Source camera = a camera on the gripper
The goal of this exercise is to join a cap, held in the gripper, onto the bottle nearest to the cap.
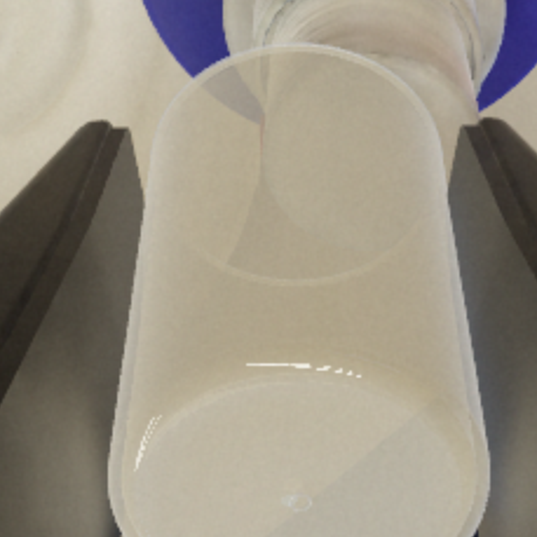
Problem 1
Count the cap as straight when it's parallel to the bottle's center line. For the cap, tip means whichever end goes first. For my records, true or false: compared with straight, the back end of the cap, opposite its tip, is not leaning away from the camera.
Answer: False
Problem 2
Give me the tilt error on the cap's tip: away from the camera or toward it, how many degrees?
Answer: Toward the camera, 5°
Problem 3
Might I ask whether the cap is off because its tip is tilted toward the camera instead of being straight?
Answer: Yes
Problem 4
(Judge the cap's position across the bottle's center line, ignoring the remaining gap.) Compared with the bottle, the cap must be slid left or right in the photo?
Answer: Right
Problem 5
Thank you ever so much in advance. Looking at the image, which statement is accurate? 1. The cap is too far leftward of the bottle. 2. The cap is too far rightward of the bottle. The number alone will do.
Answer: 1
